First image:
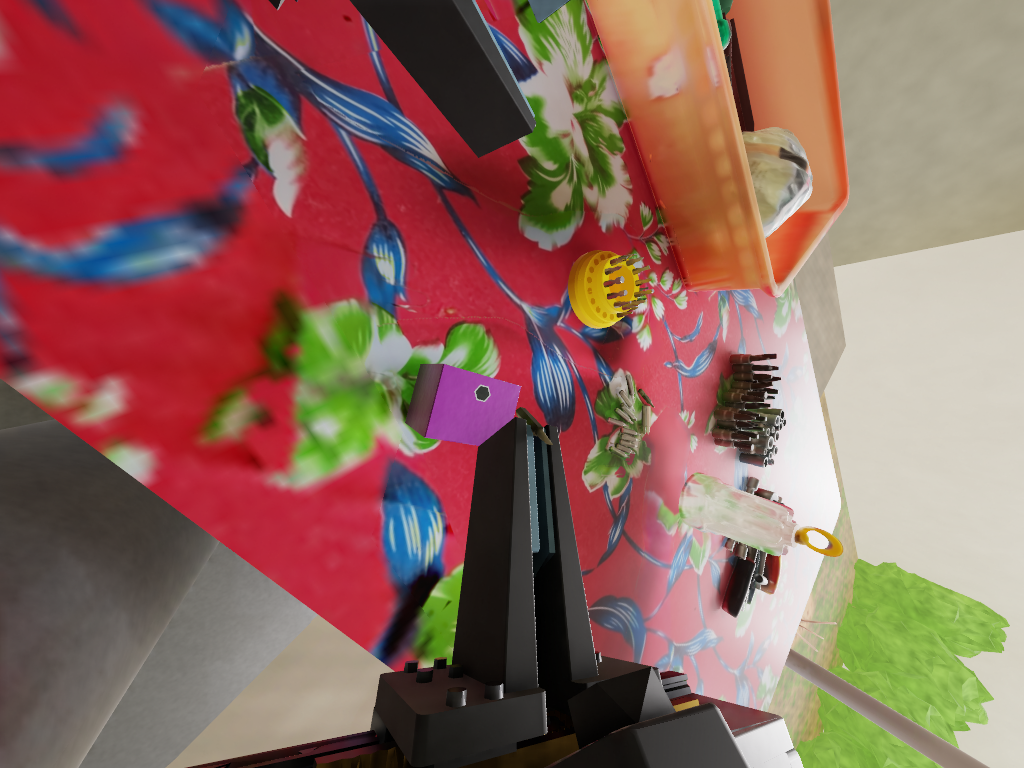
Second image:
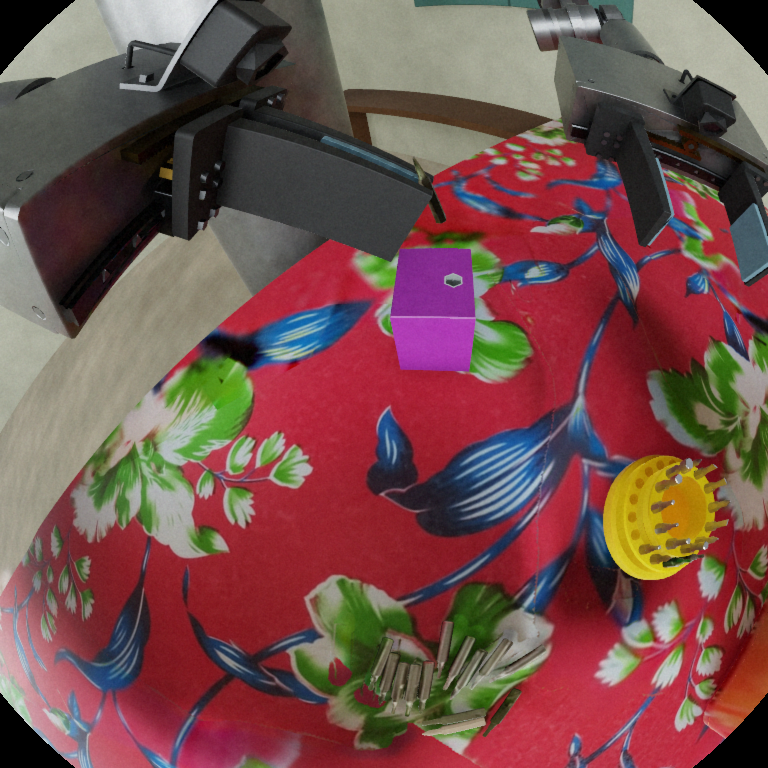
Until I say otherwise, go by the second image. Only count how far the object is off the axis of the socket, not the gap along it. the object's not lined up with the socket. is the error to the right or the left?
to the left
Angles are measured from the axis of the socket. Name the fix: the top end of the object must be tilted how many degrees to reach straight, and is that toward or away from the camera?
6 degrees toward the camera
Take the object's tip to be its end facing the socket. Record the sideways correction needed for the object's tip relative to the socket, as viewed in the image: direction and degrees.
Left, 18°
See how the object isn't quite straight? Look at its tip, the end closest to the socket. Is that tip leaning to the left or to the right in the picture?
Right
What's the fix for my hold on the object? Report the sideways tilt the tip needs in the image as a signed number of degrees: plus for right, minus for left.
-18°
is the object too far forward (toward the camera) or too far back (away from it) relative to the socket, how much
too far forward, 2.4 mm
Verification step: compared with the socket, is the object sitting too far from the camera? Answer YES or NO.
NO
